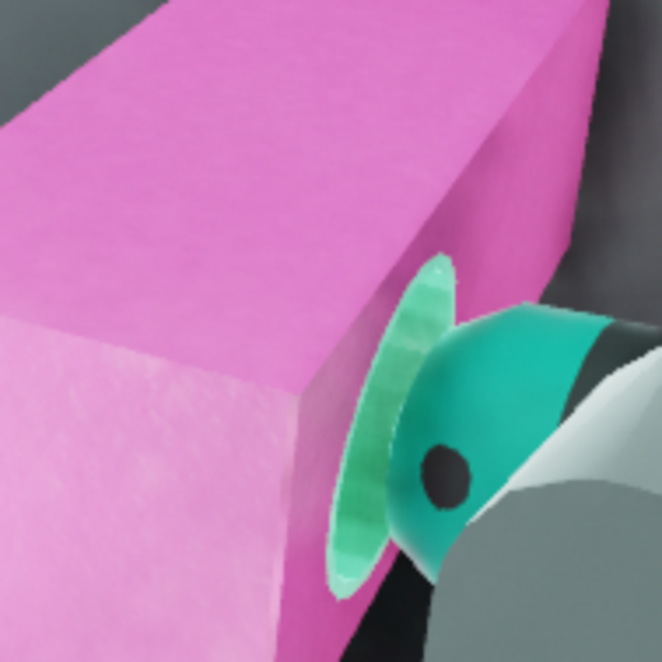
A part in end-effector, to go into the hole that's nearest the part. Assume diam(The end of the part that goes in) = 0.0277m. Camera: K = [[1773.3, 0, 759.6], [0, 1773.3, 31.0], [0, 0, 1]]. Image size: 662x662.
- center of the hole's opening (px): x=396, y=423
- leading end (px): x=411, y=428
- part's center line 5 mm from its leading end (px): x=462, y=441
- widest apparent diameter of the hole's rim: 324 px
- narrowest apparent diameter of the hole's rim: 70 px
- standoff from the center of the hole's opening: 2.1 mm
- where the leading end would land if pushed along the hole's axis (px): x=389, y=423

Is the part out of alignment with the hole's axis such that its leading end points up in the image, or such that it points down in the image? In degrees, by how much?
down, 0.8°

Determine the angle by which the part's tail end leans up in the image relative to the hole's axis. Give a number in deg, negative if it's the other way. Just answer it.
+0.8

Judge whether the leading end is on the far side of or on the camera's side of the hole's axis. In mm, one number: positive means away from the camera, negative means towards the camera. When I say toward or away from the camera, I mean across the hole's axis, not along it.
-2.5

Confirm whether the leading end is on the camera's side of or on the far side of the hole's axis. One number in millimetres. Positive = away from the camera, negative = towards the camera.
-2.5

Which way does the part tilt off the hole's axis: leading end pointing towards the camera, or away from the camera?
away

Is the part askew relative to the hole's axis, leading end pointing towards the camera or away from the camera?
away
